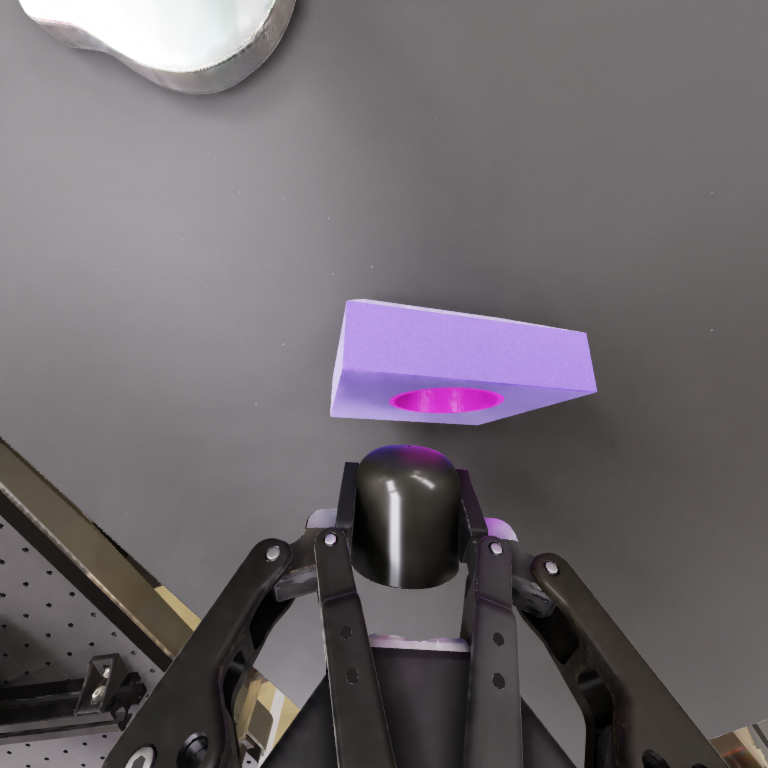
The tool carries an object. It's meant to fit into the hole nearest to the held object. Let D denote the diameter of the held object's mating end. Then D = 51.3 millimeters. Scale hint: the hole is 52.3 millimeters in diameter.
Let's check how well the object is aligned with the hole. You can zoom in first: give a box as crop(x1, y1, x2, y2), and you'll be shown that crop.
crop(260, 320, 610, 670)
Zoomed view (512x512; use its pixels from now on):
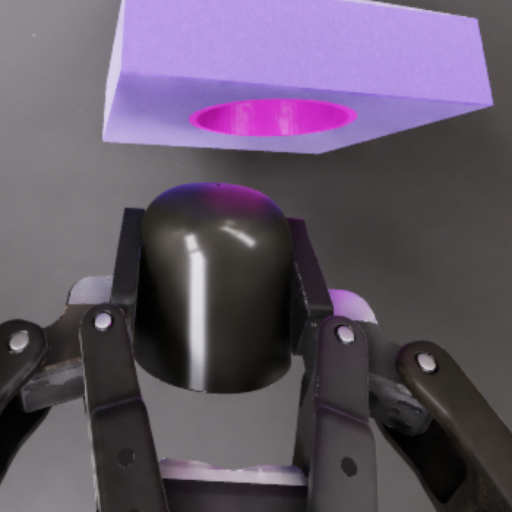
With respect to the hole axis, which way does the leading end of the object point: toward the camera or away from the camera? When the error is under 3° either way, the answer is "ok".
toward
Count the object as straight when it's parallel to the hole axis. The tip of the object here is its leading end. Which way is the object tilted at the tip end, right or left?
Right
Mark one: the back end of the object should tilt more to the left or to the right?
right
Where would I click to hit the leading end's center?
x=216, y=184
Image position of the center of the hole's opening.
x=269, y=120
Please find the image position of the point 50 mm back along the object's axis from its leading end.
x=210, y=337
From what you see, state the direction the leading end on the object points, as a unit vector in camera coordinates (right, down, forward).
[0.05, -0.99, 0.09]
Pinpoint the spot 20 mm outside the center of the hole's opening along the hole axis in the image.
x=272, y=178
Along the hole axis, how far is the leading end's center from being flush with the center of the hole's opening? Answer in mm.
22.4 mm
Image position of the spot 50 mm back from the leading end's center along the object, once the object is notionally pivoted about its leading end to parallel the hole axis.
x=216, y=349
